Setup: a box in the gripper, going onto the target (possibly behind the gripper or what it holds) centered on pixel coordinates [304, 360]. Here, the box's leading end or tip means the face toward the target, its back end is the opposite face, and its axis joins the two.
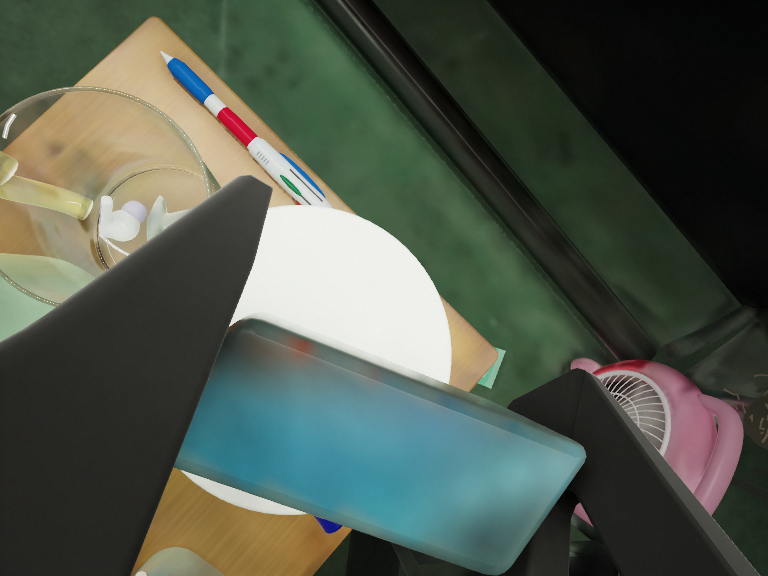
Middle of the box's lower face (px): (344, 401)
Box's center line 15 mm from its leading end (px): (360, 425)
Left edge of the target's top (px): (135, 365)
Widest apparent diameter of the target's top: 320 px
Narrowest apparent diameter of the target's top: 306 px
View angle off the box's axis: 13°
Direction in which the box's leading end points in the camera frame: [-0.20, 0.02, 0.98]
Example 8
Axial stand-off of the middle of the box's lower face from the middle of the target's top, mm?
Can't tell exactly from nearly end-on: about 29 to 42 mm. A side view would help.
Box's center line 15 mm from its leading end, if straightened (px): (360, 428)
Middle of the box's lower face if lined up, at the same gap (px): (318, 400)
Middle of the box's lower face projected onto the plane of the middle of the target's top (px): (321, 361)
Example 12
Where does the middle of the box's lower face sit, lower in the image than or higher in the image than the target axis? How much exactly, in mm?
0 mm
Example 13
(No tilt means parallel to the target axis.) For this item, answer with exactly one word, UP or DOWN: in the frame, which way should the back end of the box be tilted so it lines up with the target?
DOWN
